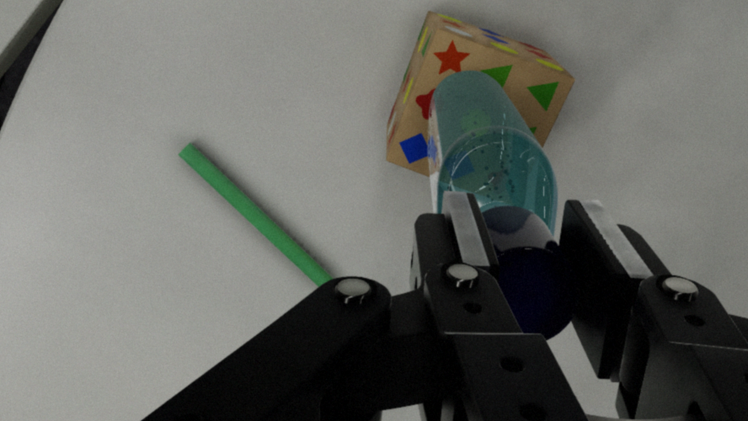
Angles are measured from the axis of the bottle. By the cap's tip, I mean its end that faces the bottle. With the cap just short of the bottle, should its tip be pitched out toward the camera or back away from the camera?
Out toward the camera

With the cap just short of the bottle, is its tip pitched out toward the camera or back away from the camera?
Back away from the camera
